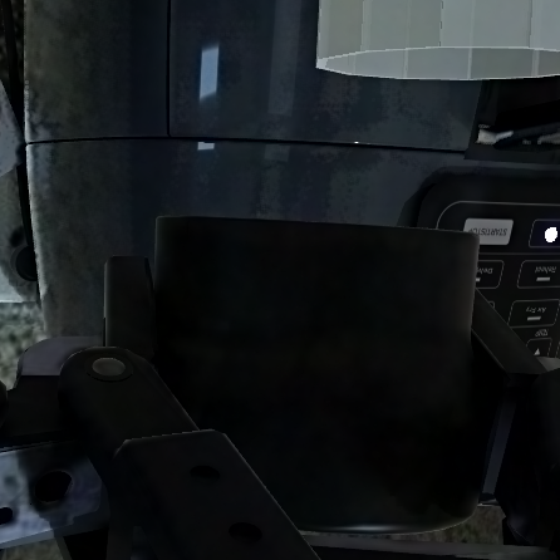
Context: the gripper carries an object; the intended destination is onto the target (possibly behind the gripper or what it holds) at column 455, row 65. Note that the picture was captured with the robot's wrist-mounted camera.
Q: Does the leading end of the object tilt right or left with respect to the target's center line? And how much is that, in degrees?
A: 0°
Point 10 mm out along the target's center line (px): x=451, y=132
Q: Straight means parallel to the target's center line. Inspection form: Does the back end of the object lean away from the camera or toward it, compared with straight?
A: The back end leans 3° toward the camera.
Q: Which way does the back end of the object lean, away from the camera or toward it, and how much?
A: Toward the camera, 3 degrees.
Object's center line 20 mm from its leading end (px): x=305, y=357
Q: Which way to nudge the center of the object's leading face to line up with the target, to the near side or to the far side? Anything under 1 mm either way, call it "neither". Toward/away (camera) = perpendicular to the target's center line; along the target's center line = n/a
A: Far side
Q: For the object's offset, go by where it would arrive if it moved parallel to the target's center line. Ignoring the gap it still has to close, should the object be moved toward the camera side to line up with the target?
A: No
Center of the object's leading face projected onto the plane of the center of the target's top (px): x=321, y=59
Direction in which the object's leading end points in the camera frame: [0.05, -1.00, -0.01]
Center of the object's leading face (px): x=312, y=223
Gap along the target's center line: 24.4 mm
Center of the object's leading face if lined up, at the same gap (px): x=445, y=228
